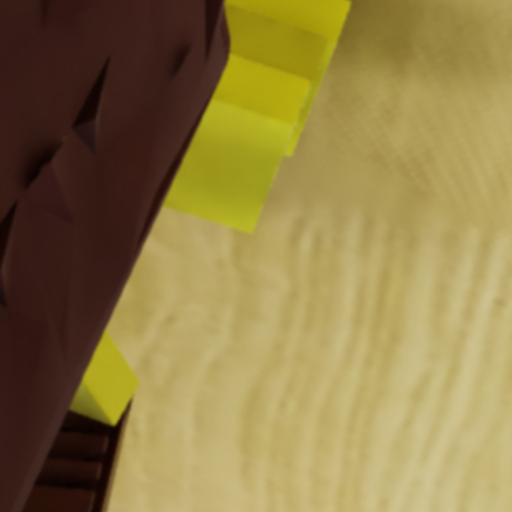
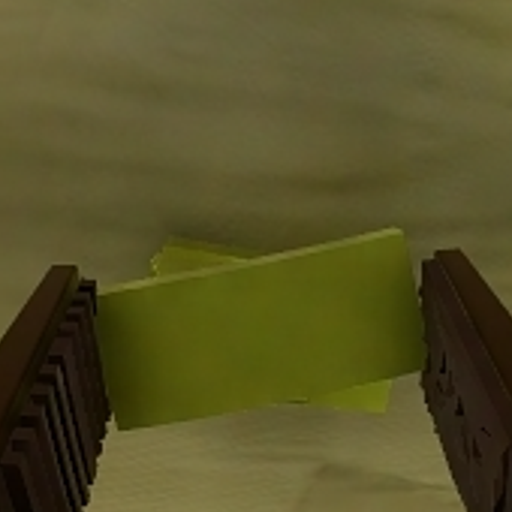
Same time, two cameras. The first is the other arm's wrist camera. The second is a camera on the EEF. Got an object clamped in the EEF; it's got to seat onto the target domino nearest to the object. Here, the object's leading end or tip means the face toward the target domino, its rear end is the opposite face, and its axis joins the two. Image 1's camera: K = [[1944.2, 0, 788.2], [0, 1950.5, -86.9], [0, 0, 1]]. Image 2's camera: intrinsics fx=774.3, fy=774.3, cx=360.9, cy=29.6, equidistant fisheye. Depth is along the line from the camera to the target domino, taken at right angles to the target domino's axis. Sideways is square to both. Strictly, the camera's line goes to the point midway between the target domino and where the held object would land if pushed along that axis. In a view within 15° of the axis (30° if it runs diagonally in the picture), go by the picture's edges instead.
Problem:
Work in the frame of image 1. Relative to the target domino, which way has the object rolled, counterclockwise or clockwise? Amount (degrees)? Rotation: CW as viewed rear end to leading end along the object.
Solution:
21 degrees counterclockwise

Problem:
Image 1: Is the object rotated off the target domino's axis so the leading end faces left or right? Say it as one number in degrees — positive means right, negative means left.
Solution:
9

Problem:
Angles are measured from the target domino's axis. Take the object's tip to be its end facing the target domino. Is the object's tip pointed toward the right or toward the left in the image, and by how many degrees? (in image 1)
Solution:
Toward the right, 9°

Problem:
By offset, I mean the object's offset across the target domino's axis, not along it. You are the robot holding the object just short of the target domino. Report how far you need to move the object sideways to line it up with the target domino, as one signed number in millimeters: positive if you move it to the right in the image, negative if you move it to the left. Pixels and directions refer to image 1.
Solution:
+14.8 mm
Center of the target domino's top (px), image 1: (204, 162)
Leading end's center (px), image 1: (36, 294)
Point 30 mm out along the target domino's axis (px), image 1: (130, 356)
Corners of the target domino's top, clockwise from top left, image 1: (149, 78), (296, 126), (253, 235), (123, 195)
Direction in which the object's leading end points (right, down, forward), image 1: [0.33, -0.76, 0.56]
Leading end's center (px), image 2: (258, 326)
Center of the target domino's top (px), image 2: (271, 352)
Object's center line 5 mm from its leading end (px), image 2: (258, 334)
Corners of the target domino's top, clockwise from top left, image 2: (152, 280), (406, 316), (386, 414), (141, 382)
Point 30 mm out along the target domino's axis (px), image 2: (272, 436)
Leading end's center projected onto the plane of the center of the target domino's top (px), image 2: (261, 273)
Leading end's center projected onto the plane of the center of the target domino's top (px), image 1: (101, 140)

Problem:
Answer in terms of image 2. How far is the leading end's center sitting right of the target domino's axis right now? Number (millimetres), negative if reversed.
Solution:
-2.2
